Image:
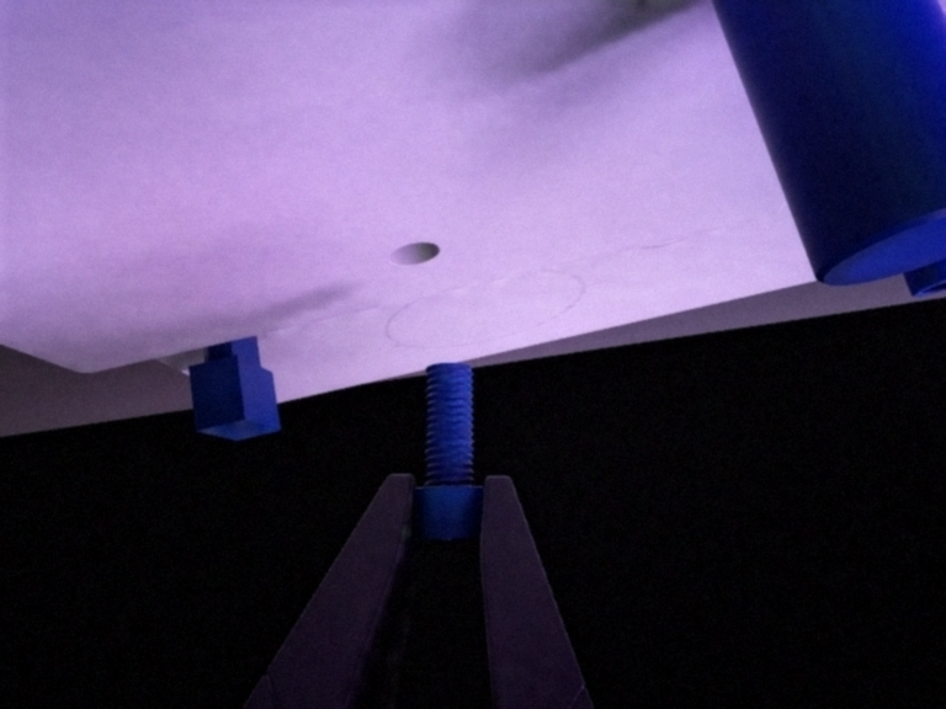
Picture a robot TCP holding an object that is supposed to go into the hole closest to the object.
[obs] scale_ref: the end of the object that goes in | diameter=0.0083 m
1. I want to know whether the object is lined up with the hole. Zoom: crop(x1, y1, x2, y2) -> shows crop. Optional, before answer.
crop(210, 60, 680, 530)
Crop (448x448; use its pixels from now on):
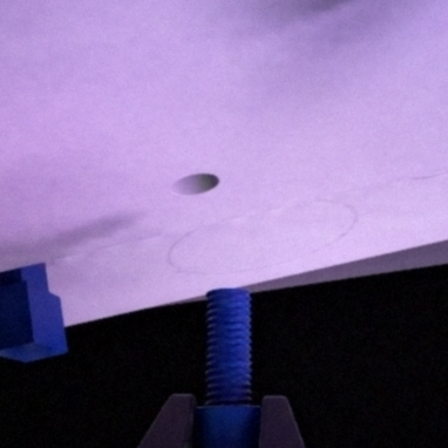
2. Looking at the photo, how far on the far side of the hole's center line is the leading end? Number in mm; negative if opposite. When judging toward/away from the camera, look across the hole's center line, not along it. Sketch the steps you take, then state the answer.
Leading end at [228, 293], hole at [195, 185]
Gap along the axis ≈ 21.7 mm
Pushed straight in, it lands at [204, 184]
Its miss has a component of 0.7 px away from the camera
Scale that way ≈ 2.18 px/mm
Offset = 0.7 / 2.18 = 0.3 mm
Answer: +0.3
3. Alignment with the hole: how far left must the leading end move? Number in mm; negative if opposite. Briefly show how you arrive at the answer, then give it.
Leading end at [228, 293], hole at [195, 185]
Gap along the axis ≈ 21.7 mm
Pushed straight in, it lands at [204, 184]
Its miss has a component of 9.6 px right
Scale that way ≈ 5.33 px/mm
Offset = 9.6 / 5.33 = 1.8 mm
Answer: +1.8
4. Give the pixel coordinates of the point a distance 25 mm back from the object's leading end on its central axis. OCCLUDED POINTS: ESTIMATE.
[230, 436]
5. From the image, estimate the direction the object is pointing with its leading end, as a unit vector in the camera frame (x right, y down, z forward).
[-0.02, -0.97, 0.26]
